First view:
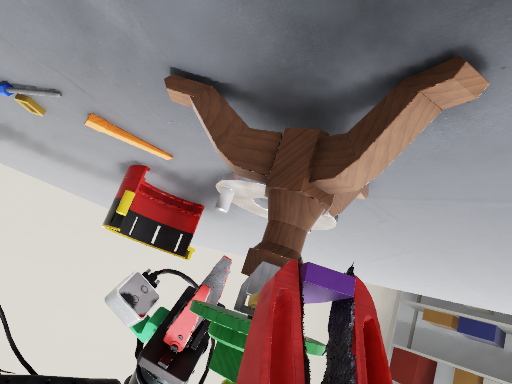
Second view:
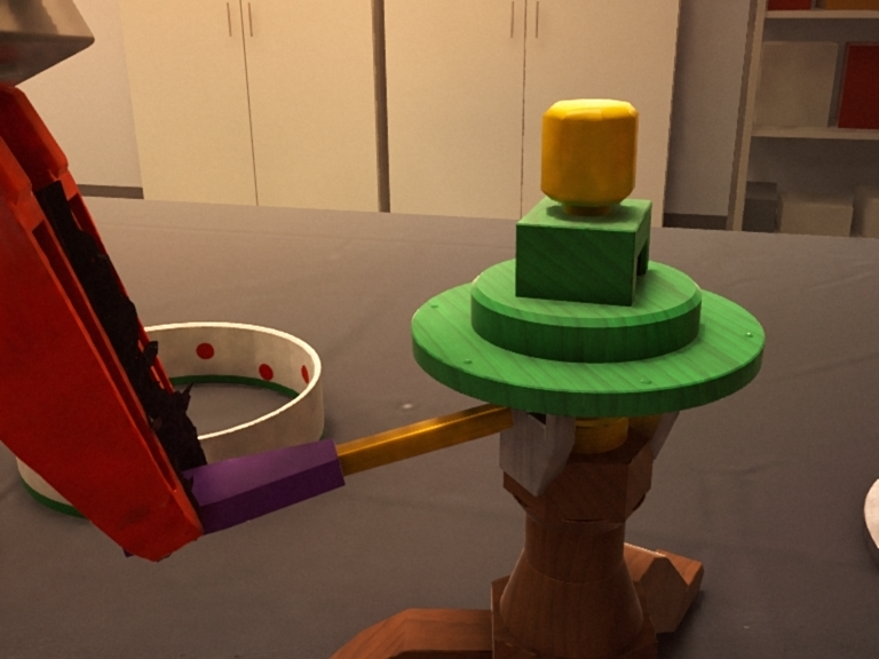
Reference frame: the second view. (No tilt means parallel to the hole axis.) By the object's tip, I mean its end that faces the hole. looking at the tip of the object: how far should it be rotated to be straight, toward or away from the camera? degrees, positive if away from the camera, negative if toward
+18°
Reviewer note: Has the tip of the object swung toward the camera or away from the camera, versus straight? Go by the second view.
The tip has swung 18° toward the camera.
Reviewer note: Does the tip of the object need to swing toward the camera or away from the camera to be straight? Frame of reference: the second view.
The tip needs to swing 18° away from the camera.
